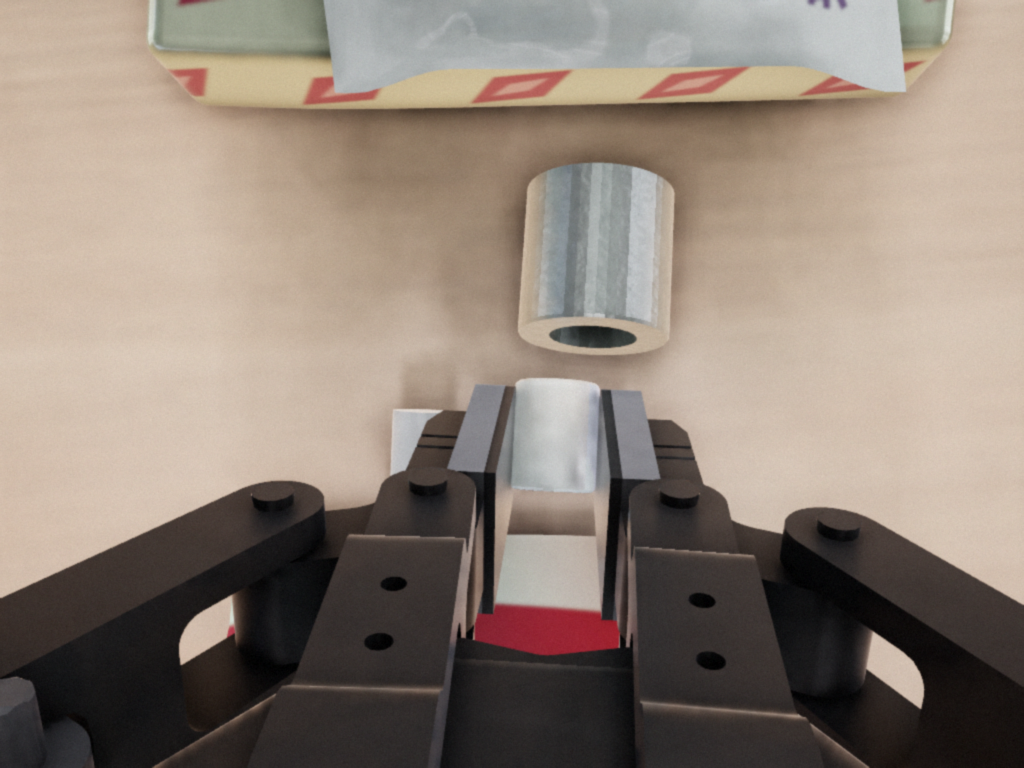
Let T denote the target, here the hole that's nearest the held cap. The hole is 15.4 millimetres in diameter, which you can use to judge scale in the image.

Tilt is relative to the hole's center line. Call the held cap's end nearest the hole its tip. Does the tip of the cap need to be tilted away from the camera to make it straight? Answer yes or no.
yes

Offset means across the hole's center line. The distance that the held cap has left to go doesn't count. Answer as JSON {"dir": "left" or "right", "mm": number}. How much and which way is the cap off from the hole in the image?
{"dir": "left", "mm": 6}

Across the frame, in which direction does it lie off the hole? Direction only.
left

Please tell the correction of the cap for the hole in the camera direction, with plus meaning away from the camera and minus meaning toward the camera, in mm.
+3 mm

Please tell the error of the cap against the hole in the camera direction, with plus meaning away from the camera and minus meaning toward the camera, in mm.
-3 mm
